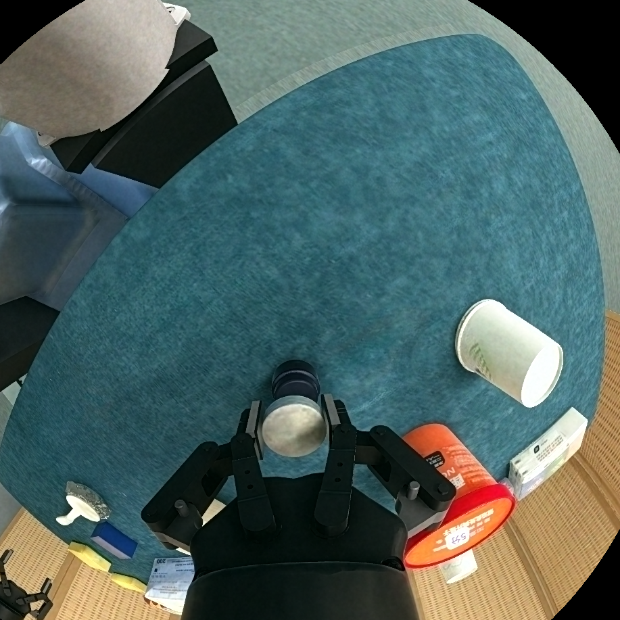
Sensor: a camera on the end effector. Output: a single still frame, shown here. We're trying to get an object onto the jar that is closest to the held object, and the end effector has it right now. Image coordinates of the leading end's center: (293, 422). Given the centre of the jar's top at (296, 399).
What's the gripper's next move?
Tilt the object's back end 5 degrees away from the camera, pivoting on its leading end. Shift the object 2 mm right and 6 mm away from the camera. Then guide it straight on.
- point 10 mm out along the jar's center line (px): (296, 406)
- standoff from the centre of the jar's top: 36 mm
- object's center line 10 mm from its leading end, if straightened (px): (294, 431)
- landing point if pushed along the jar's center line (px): (293, 393)
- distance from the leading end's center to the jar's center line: 6 mm
